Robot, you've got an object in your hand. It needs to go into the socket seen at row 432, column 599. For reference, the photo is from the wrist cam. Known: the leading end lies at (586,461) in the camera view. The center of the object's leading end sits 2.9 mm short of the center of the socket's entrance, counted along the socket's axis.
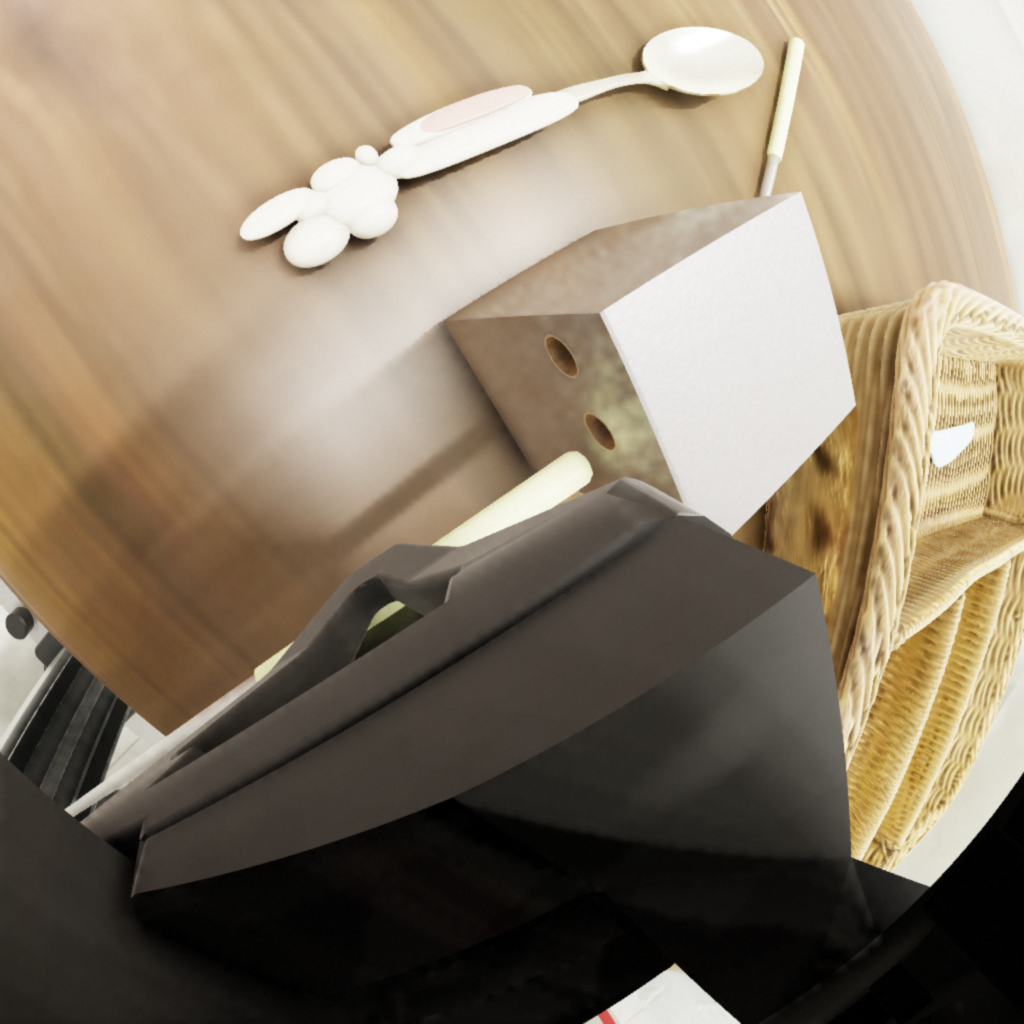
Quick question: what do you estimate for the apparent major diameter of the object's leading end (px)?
34 px

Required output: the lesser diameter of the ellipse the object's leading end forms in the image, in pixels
8 px

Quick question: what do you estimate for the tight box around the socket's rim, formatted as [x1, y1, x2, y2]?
[585, 414, 614, 449]

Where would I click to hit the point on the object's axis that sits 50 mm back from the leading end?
(373,606)

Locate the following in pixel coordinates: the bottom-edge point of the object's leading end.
(596,476)

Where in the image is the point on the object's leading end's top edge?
(576,447)

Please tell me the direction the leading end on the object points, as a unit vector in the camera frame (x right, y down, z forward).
[0.83, -0.56, 0.06]

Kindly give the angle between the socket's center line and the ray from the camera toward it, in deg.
68°

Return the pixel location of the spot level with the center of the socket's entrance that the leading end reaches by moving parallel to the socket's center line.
(597,453)

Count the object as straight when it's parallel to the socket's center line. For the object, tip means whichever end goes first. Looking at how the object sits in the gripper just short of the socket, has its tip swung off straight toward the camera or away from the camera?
Its tip has swung 5° toward the camera.

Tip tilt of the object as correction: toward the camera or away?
As correction, the tip should be tilted 5° away from the camera.

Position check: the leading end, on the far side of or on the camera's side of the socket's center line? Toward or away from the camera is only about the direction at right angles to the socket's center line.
Far side

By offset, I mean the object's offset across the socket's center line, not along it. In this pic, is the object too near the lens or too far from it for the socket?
Too far

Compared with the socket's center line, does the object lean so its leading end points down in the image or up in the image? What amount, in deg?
Down, 4°

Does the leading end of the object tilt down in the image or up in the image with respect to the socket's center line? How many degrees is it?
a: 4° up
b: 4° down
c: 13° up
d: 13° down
b
